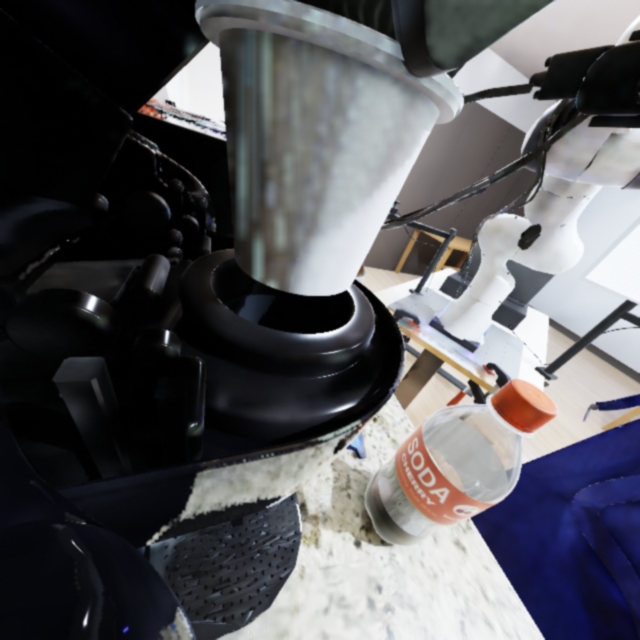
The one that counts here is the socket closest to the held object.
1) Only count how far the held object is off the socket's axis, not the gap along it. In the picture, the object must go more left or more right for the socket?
More left
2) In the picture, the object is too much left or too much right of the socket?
Too much right
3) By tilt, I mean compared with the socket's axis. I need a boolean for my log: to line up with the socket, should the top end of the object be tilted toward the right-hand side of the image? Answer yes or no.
yes
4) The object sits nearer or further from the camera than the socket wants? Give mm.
Nearer, 2.0 mm.
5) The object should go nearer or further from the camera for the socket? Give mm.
Further, 2.0 mm.
